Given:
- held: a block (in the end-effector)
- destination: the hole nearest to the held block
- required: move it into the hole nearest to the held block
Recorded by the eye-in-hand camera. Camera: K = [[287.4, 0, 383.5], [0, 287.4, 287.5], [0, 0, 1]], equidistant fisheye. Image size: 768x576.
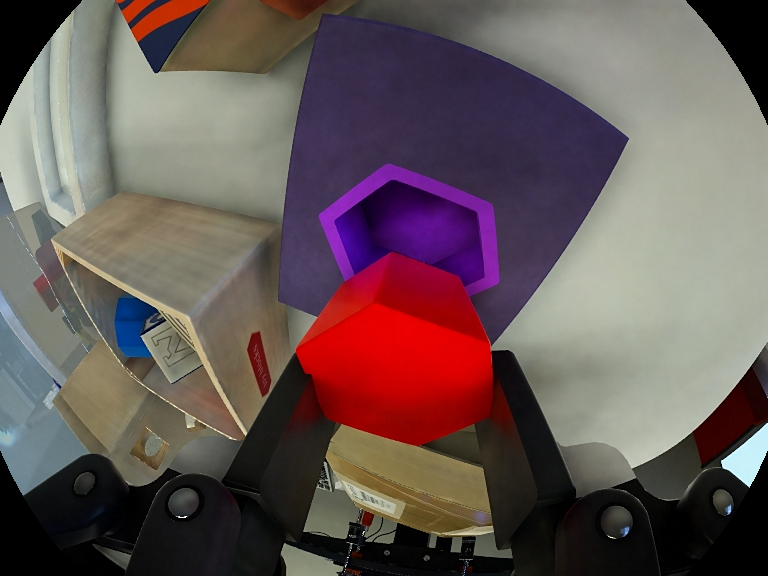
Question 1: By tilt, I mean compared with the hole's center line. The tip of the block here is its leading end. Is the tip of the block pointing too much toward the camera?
No
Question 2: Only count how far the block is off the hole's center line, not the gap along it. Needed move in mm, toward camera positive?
17.3 mm
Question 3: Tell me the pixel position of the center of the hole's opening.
[410, 248]
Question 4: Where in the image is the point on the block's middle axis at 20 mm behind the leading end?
[403, 338]
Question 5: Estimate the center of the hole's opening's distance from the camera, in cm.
8.3 cm
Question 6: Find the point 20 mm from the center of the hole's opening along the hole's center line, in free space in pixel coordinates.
[399, 290]
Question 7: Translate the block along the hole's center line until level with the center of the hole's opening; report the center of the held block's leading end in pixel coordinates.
[408, 295]
